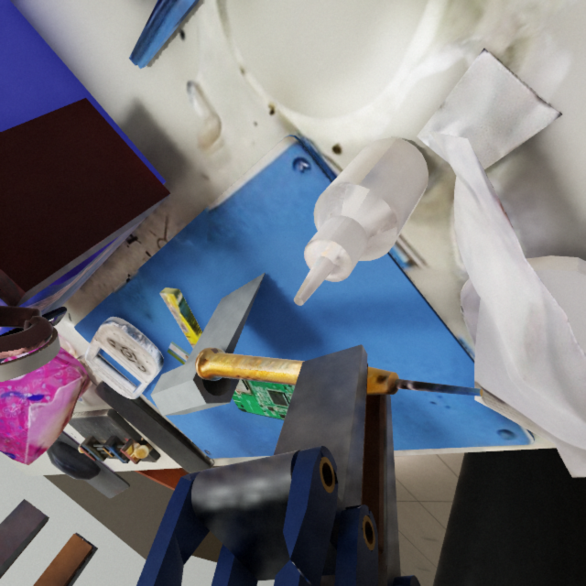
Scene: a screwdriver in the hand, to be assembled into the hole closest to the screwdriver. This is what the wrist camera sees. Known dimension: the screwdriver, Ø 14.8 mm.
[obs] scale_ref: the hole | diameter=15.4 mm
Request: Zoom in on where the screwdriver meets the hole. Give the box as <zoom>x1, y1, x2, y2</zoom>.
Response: <zoom>160, 270, 300, 410</zoom>
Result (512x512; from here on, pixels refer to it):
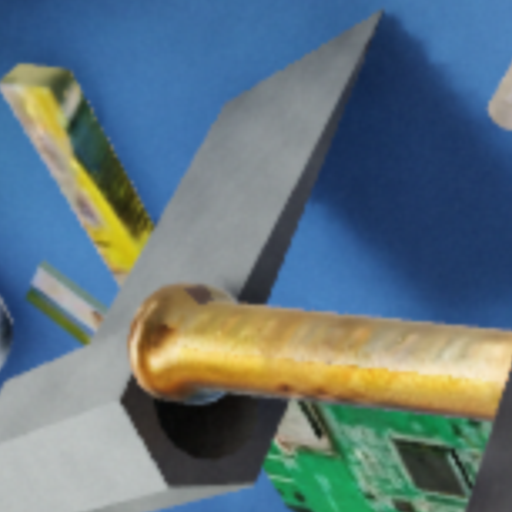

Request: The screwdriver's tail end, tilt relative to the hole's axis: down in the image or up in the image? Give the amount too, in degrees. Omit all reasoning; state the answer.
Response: 16 degrees down

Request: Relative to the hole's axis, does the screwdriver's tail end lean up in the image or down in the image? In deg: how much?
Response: 16 degrees down

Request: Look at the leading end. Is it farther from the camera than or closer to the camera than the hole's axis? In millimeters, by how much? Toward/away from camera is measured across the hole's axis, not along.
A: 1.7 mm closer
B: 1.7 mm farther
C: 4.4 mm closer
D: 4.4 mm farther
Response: C
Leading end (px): (172, 341)
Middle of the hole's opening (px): (208, 399)
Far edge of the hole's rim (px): (256, 380)
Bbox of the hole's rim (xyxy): [153, 340, 259, 460]
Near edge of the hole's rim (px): (157, 419)
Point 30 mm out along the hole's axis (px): (333, 356)
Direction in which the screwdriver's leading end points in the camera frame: [-0.71, 0.05, 0.71]
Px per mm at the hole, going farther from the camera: 6.8
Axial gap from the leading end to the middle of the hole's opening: 3.9 mm
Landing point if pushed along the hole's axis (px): (157, 347)
